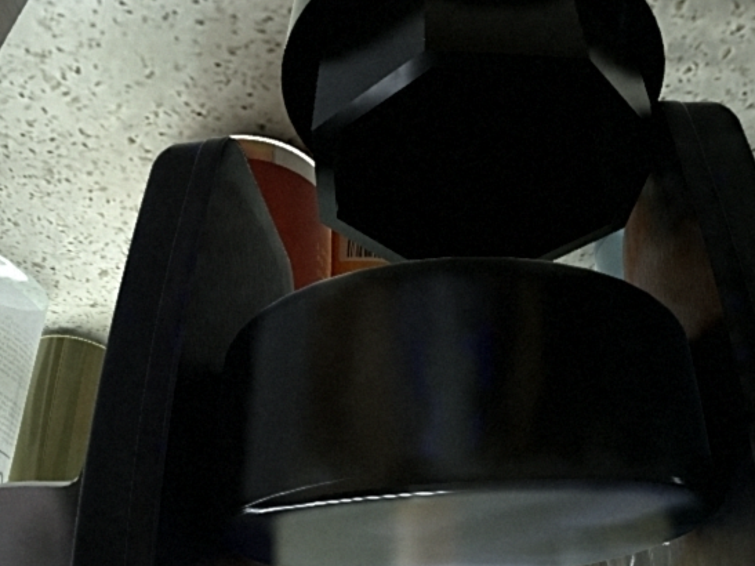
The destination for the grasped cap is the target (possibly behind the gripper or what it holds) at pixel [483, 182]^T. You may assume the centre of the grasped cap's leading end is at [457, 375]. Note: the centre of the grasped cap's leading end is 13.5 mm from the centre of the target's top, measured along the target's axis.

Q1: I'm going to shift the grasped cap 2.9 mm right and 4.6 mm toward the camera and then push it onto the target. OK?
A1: Yes. It's already straight, so go ahead.
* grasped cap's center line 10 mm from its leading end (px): [464, 513]
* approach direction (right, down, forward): [-0.06, -0.85, 0.52]
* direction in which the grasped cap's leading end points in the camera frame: [-0.06, -0.86, 0.51]
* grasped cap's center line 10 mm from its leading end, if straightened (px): [464, 513]
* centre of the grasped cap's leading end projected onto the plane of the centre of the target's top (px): [448, 222]
